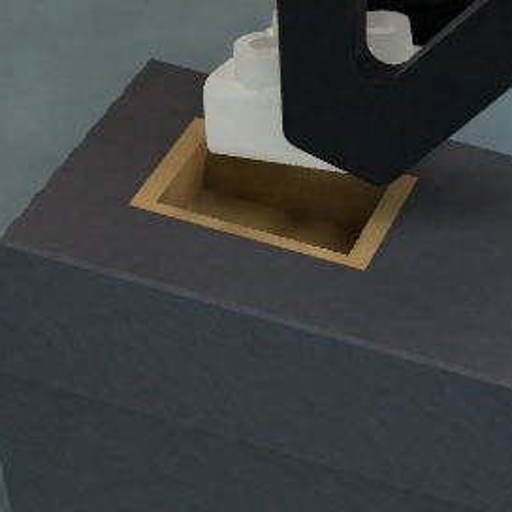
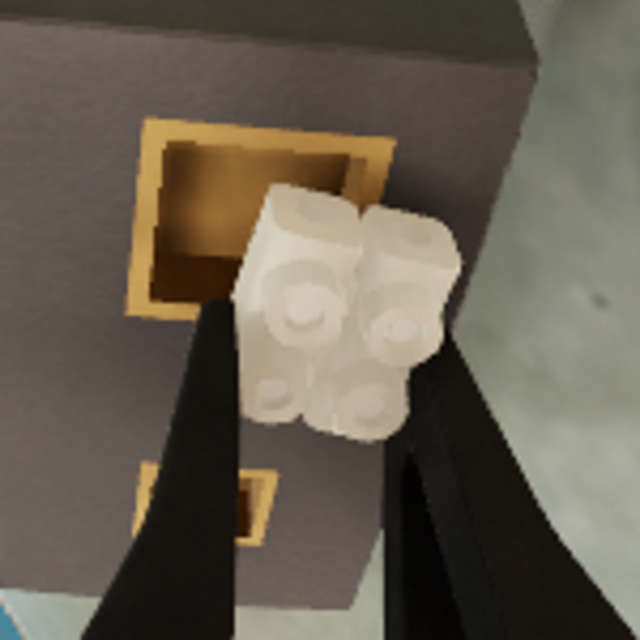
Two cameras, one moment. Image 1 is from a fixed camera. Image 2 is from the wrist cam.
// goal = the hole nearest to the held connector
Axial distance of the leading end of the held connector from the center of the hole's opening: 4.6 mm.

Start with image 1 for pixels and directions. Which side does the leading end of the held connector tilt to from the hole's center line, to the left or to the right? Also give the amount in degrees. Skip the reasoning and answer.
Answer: right, 12°
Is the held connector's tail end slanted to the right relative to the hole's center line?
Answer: no
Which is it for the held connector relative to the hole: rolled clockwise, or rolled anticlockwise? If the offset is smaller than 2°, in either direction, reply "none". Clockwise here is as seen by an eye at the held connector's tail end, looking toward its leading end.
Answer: clockwise
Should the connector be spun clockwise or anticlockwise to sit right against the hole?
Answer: anticlockwise
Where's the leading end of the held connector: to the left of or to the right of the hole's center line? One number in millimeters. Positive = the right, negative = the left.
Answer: +5
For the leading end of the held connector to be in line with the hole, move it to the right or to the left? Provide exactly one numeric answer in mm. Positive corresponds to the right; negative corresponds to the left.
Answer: -5
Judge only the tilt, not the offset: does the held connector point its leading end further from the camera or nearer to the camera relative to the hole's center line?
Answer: nearer
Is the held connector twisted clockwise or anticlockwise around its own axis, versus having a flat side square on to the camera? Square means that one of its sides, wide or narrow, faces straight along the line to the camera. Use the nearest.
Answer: clockwise
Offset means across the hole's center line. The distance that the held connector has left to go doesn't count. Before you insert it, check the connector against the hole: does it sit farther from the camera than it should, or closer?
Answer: Farther
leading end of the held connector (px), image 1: [328, 138]
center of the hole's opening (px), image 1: [277, 190]
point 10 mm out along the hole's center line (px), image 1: [289, 120]
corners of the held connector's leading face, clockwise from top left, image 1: [208, 157], [280, 96], [445, 120], [379, 183]
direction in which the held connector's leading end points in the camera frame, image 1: [0.04, 0.90, 0.43]
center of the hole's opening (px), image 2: [253, 233]
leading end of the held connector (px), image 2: [324, 289]
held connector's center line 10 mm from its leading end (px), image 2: [334, 341]
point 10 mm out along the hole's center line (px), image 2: [255, 297]
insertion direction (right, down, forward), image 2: [-0.01, -0.55, 0.84]
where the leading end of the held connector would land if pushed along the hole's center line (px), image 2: [322, 261]
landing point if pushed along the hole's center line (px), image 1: [322, 170]
